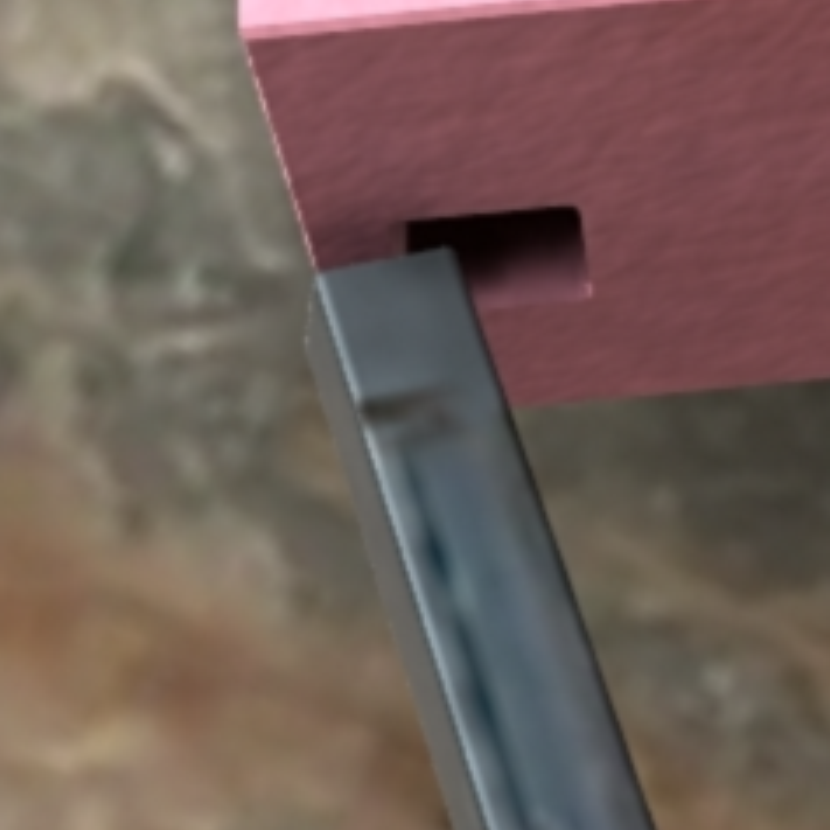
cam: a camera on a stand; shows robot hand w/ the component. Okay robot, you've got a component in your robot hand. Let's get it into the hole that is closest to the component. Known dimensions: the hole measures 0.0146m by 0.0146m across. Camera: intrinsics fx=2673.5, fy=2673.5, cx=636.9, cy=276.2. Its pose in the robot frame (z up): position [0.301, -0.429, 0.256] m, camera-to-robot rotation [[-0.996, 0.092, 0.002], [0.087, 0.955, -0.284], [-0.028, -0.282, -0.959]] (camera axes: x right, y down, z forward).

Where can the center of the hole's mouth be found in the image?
(492, 261)

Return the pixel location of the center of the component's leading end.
(377, 294)

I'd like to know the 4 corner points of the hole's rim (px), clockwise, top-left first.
(385, 222), (578, 204), (592, 298), (410, 316)

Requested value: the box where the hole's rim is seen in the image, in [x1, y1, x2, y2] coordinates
[385, 204, 592, 316]

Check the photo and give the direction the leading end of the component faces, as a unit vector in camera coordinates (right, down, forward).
[-0.32, -0.82, 0.47]

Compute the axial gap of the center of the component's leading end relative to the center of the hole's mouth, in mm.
4.1

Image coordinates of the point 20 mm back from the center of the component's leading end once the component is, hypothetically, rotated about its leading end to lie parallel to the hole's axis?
(385, 536)

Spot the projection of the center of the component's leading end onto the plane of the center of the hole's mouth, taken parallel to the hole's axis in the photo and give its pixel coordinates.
(375, 248)

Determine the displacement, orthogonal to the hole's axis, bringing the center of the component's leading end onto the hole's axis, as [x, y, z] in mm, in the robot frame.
[-8.6, 0.9, -3.6]

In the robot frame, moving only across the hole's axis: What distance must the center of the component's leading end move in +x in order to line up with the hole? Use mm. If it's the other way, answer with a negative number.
-8.6

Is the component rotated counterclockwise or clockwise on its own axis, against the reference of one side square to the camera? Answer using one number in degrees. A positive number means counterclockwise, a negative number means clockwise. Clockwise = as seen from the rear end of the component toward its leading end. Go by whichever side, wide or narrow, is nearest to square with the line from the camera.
-14

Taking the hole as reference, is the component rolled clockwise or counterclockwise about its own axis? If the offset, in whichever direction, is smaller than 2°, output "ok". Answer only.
Clockwise

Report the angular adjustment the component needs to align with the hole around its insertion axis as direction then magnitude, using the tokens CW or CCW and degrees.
CCW 13

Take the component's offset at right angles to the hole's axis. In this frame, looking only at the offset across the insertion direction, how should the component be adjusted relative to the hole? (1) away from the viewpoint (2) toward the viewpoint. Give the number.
1

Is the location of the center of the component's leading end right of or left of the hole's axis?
Left

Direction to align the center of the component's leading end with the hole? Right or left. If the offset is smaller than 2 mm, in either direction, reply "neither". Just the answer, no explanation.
Right

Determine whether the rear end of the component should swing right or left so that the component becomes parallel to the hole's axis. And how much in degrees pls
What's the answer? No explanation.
14° left

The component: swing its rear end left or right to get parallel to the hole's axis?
Left

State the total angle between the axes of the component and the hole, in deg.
14
